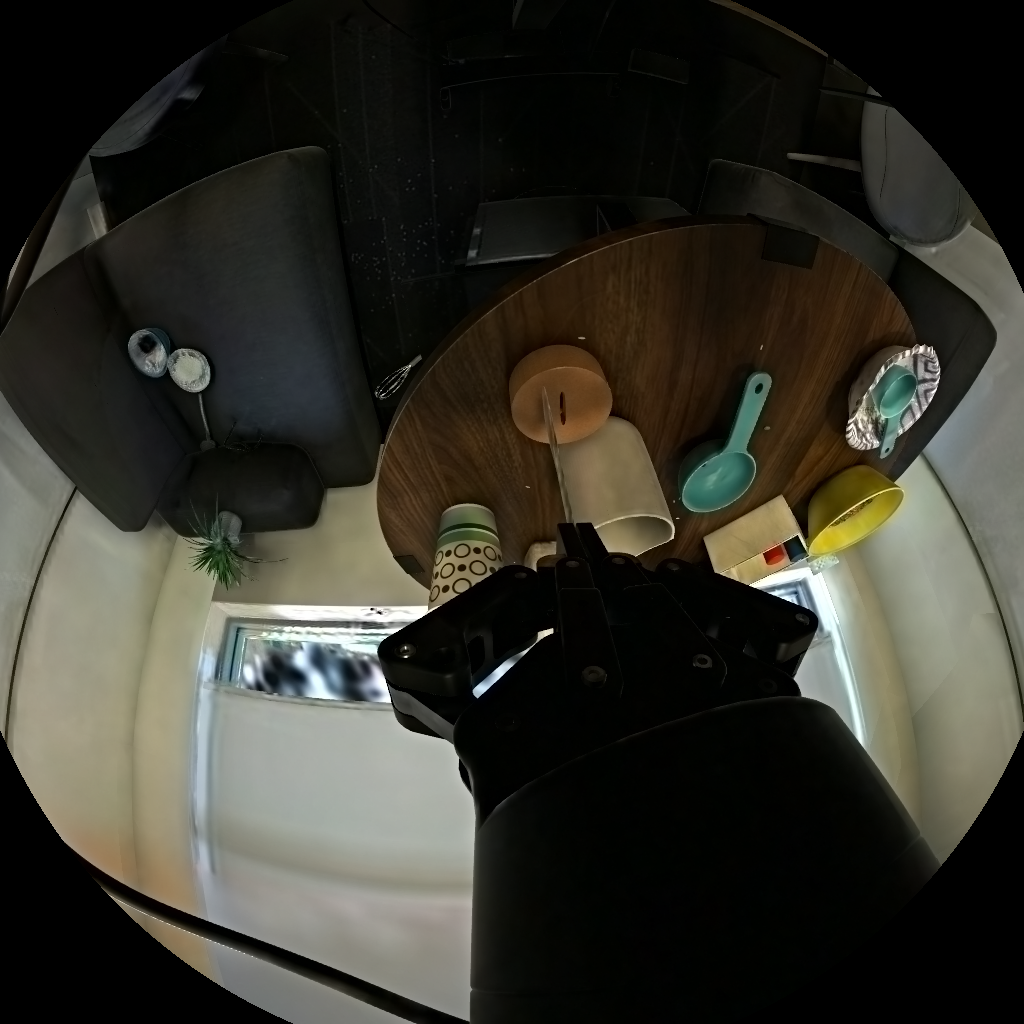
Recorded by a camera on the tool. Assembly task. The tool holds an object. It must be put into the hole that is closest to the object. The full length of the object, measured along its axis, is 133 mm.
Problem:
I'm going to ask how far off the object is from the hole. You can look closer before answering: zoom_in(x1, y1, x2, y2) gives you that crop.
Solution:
zoom_in(410, 310, 700, 600)
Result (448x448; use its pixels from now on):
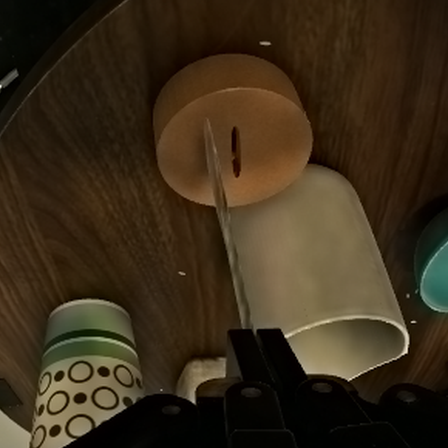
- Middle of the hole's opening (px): (236, 152)
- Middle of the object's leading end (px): (209, 148)
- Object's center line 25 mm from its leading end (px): (216, 180)
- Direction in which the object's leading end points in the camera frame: [-0.05, -0.72, 0.69]
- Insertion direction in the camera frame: [-0.07, -0.83, 0.56]
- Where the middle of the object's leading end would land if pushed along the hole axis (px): (206, 136)
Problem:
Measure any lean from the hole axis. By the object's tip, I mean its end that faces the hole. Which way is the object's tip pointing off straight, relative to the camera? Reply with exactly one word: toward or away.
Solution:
away
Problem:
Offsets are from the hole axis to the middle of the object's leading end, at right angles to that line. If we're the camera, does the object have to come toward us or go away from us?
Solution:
away from us
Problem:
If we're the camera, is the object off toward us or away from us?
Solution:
toward us
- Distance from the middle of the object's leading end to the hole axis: 17.3 mm
